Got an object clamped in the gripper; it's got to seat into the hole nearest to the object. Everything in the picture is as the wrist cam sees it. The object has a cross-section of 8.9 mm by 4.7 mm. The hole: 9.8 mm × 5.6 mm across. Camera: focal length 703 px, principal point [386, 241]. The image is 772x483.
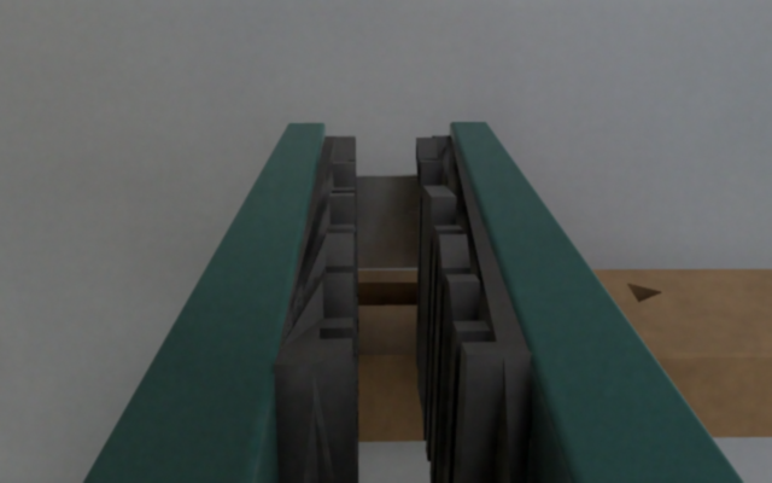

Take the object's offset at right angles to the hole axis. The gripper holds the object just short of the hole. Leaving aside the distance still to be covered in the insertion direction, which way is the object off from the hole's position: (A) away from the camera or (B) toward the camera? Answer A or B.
B
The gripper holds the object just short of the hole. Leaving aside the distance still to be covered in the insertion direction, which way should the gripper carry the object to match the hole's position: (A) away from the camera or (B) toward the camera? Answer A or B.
A
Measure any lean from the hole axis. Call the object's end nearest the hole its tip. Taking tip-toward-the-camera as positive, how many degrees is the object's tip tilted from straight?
-9 degrees
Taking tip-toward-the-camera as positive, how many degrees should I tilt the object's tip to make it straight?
9 degrees
